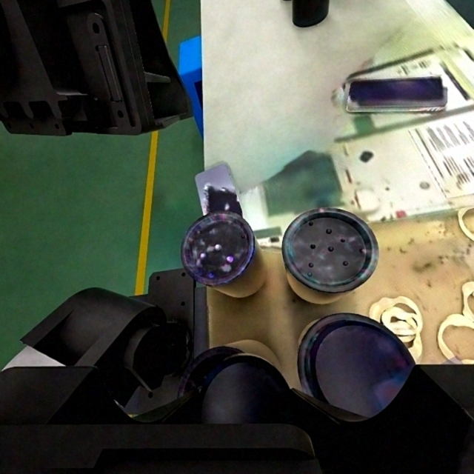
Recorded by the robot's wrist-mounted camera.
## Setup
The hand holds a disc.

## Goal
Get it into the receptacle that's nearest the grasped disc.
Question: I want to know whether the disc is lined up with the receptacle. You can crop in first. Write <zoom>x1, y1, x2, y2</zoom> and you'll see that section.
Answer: <zoom>120, 234, 360, 474</zoom>
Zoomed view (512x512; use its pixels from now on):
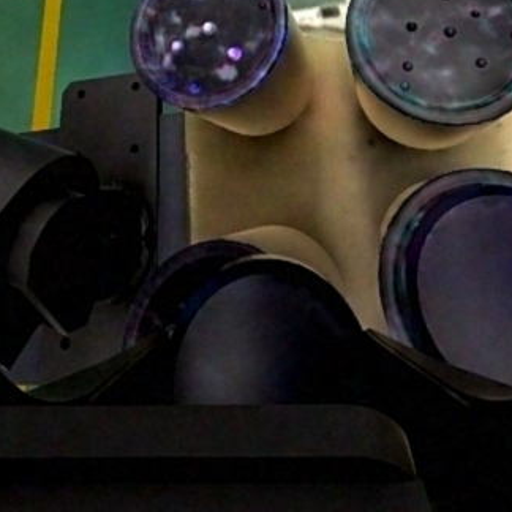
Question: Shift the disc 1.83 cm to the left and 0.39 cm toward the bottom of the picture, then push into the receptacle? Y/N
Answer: No. Swing the disc's rear end 14° to the left, pivoting on its leading end. Then make that move, and slide it straight in.
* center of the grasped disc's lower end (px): x=267, y=362
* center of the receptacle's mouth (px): x=218, y=363
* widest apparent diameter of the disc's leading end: 237 px
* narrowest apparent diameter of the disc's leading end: 192 px
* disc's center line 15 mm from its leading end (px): x=268, y=379
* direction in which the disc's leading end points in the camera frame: [0.00, 0.40, 0.92]
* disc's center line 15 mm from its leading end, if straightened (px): x=255, y=380
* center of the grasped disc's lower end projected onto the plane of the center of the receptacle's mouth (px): x=273, y=353
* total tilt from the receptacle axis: 14°
